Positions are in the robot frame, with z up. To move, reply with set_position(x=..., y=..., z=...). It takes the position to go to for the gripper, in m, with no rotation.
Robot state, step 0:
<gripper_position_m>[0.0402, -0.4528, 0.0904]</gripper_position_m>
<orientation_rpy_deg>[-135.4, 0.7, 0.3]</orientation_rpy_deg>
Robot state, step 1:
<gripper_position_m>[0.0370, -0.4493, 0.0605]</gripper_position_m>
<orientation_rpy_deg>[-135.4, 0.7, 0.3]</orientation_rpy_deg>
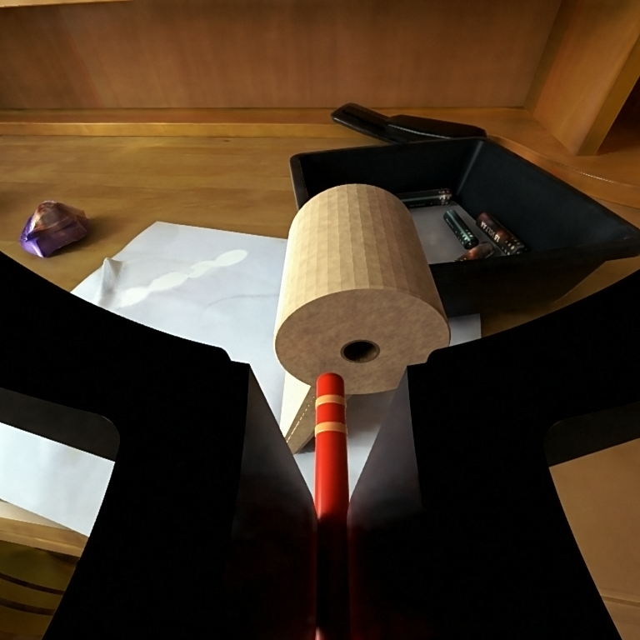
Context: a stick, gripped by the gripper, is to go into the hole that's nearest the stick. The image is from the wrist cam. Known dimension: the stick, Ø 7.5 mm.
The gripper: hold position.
set_position(x=0.0370, y=-0.4493, z=0.0605)

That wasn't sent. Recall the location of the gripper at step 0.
[0.0402, -0.4528, 0.0904]

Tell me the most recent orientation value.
[-135.4, 0.7, 0.3]
